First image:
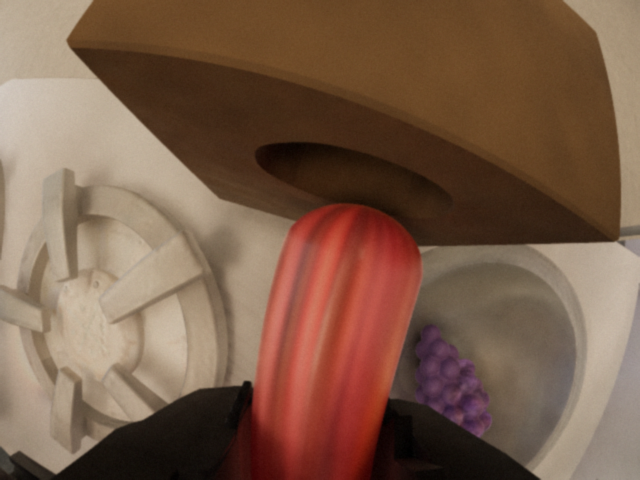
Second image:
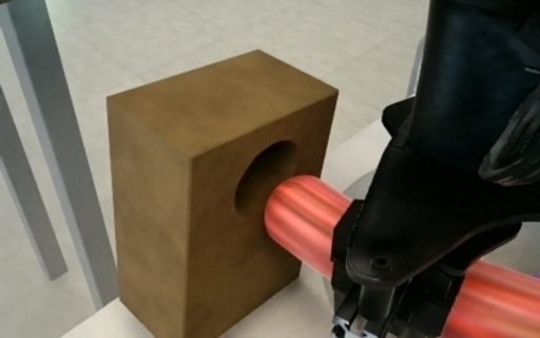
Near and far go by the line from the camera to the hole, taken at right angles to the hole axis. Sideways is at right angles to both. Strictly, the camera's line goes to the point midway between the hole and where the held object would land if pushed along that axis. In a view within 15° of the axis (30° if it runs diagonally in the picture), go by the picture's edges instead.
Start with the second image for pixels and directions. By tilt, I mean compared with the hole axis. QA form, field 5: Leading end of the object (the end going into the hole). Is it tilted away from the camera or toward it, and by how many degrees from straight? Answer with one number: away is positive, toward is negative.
-9°
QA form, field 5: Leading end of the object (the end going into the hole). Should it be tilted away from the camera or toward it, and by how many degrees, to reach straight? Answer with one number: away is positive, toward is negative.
9°
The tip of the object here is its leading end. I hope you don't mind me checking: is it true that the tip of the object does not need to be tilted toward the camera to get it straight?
Yes
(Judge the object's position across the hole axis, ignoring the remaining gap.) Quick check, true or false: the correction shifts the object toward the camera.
True
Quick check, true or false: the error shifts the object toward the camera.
False
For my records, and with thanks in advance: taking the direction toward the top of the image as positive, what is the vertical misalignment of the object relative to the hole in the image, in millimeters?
-5 mm
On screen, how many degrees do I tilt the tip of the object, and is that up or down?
10°, up
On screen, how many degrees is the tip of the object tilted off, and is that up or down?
10°, down
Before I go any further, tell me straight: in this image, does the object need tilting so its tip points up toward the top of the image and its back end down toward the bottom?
Yes
